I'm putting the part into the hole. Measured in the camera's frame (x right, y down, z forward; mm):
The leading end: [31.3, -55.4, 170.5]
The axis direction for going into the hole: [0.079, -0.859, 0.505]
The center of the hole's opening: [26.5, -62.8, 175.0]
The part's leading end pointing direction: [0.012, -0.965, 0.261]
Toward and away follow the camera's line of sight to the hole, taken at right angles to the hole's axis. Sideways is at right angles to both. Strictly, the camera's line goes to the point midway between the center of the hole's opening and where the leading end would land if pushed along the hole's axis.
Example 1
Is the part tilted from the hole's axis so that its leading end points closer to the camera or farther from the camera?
closer

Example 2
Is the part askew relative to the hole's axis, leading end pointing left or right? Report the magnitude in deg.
left, 1°

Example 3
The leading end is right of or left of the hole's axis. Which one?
right
